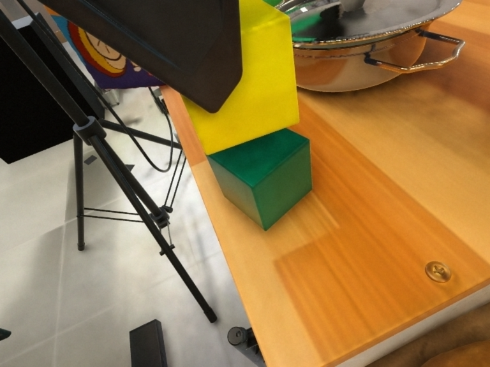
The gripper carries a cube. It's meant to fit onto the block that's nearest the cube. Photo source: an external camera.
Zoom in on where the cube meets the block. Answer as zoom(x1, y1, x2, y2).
zoom(130, 20, 370, 260)
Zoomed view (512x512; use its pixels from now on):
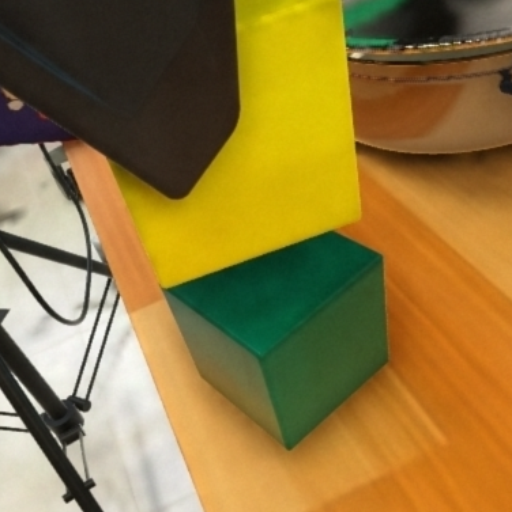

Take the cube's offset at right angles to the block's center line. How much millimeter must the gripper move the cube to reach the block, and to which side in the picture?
2 mm to the right

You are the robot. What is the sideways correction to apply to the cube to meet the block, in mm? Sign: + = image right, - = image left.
+2 mm

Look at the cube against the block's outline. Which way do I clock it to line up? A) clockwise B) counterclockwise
B

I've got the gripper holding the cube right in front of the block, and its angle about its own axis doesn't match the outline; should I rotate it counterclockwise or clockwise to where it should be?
Rotate it 24° counterclockwise.

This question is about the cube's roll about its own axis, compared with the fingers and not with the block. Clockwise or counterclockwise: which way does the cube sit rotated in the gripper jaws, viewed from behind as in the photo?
Clockwise

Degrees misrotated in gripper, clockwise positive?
+10°

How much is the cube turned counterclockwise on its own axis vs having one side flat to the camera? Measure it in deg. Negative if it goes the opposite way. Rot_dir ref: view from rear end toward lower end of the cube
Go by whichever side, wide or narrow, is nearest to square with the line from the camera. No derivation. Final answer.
7

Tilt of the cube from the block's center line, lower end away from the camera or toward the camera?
Toward

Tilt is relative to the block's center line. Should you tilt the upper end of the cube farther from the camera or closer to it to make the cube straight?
closer

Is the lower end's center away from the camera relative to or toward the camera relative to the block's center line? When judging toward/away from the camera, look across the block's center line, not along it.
Toward

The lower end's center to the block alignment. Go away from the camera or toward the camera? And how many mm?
1 mm away

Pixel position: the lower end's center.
[237, 205]

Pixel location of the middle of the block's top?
[266, 267]

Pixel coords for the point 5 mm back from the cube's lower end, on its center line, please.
[229, 177]

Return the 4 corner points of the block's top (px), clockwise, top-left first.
[155, 279], [272, 197], [386, 253], [257, 357]

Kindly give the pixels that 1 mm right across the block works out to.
5.7

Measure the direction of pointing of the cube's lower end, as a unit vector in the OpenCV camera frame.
[0.22, 0.68, 0.70]

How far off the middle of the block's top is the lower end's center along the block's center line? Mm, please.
15 mm

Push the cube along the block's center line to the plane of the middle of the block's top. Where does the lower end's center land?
[256, 274]

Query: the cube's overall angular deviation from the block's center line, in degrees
2
